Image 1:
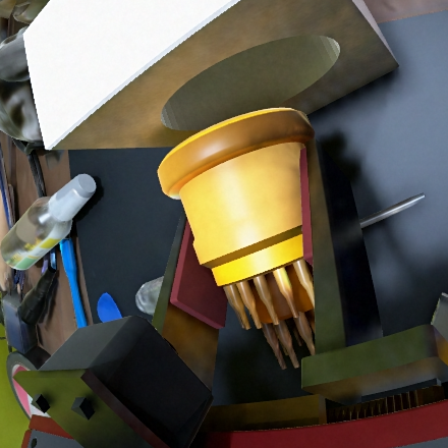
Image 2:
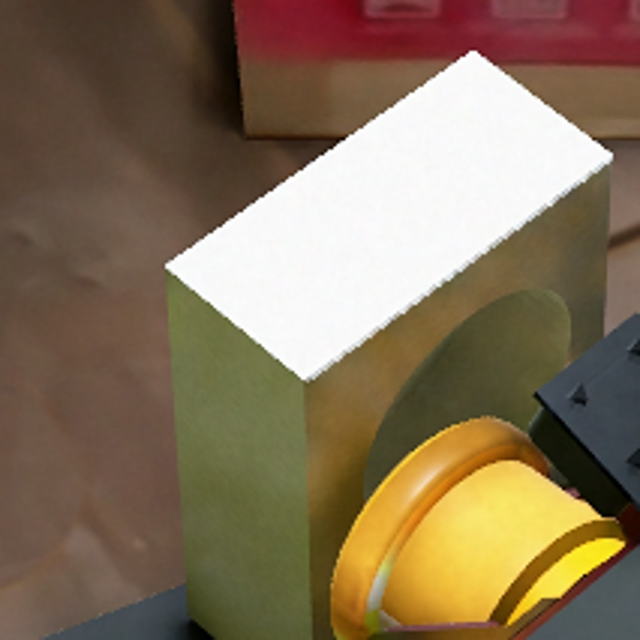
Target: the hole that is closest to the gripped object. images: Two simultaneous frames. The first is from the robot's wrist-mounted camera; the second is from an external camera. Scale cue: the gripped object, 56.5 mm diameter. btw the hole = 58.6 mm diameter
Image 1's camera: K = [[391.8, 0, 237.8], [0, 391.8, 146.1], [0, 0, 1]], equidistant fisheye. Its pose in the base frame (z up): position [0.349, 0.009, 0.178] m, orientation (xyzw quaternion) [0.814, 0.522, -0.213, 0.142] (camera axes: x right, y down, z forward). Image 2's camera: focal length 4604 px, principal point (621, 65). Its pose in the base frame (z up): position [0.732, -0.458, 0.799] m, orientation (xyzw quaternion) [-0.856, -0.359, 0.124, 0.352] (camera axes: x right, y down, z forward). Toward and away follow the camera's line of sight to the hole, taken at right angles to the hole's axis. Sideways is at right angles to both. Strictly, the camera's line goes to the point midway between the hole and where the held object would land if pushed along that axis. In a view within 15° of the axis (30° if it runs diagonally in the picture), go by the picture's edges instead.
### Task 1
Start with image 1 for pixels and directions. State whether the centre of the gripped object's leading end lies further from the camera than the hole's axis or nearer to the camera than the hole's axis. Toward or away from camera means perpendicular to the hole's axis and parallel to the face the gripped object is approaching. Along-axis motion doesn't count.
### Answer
further
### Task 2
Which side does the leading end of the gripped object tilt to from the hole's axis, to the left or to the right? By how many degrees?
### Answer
0.1° right
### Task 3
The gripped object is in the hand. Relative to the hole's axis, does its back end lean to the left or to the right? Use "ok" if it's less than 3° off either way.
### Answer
ok
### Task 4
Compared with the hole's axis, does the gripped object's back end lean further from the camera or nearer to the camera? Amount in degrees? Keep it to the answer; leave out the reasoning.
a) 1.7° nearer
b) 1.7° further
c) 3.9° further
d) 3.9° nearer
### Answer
d
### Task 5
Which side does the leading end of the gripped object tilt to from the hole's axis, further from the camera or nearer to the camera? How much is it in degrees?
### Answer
3.9° further
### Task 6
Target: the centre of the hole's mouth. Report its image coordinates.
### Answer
(252, 89)
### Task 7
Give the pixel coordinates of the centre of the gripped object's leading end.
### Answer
(232, 144)
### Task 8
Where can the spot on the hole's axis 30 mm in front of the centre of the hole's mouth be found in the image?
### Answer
(291, 179)
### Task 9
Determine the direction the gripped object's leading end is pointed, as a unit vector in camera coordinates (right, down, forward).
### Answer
[-0.35, -0.90, 0.26]
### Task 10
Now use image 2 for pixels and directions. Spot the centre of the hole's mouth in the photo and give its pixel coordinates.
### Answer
(468, 408)
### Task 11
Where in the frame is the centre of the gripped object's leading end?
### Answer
(422, 532)
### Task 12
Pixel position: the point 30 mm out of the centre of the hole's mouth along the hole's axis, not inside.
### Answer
(573, 492)
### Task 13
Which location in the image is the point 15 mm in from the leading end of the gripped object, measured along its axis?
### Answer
(475, 570)
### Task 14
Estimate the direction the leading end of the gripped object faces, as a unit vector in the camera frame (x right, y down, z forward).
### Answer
[-0.73, -0.47, 0.49]
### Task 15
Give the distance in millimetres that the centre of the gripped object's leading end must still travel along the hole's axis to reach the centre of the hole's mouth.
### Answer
8.9 mm
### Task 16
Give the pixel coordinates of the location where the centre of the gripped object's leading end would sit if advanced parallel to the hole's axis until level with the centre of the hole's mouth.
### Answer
(392, 507)
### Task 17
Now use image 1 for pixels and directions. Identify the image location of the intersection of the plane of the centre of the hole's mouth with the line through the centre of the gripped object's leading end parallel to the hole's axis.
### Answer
(223, 121)
